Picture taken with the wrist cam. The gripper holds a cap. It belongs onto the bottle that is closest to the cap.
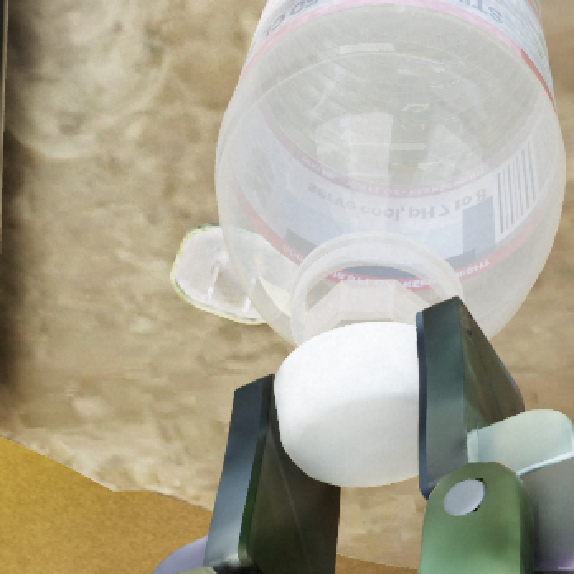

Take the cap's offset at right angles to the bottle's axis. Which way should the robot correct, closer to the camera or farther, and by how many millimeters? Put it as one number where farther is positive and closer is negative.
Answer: +2 mm

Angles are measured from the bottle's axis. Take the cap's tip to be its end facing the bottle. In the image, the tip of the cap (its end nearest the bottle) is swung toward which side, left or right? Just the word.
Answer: left

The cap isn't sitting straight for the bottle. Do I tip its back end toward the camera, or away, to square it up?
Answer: Toward

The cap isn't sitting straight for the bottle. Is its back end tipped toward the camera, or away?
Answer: Away

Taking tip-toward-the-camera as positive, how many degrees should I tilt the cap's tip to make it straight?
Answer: -13 degrees
